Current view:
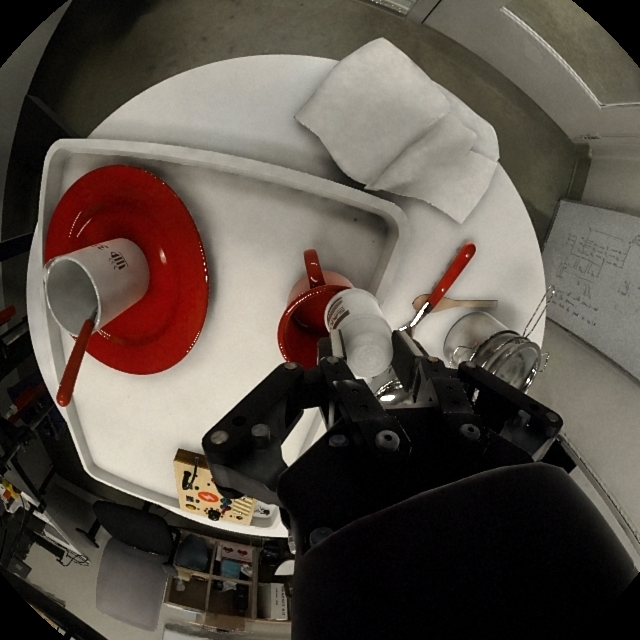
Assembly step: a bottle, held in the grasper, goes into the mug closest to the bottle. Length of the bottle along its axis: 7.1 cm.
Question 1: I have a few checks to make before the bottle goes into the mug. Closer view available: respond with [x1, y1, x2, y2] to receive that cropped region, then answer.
[200, 170, 450, 420]
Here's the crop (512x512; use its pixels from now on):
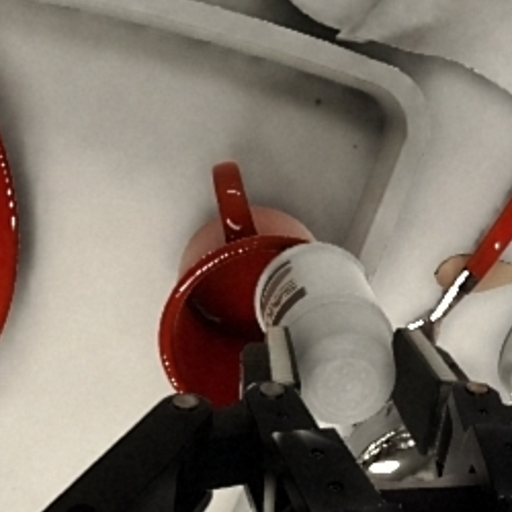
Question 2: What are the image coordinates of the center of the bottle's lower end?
[313, 299]
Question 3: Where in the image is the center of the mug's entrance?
[270, 344]
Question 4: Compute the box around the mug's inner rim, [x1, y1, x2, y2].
[171, 250, 364, 424]
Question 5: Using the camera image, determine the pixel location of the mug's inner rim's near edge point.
[240, 255]
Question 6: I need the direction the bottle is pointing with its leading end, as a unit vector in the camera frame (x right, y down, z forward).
[-0.03, -0.35, 0.93]
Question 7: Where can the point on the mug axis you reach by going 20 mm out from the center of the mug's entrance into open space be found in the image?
[275, 368]
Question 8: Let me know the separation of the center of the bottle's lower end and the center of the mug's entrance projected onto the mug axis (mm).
9 mm
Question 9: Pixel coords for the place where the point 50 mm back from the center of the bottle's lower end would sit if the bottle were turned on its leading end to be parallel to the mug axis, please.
[340, 362]
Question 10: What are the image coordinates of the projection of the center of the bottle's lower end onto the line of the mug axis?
[272, 354]
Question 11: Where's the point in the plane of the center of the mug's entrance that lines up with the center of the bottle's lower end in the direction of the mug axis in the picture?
[310, 290]
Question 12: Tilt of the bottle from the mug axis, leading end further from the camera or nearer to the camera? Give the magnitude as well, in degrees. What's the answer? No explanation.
Further, 3 degrees
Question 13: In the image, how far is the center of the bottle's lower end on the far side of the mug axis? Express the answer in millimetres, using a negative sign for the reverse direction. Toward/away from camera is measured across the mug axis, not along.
-18
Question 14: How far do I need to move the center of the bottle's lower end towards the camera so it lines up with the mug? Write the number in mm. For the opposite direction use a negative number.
-18
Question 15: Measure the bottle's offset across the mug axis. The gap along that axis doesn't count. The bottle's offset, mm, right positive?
22 mm
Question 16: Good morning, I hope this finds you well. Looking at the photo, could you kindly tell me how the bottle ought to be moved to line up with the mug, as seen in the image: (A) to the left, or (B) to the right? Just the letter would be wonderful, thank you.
A
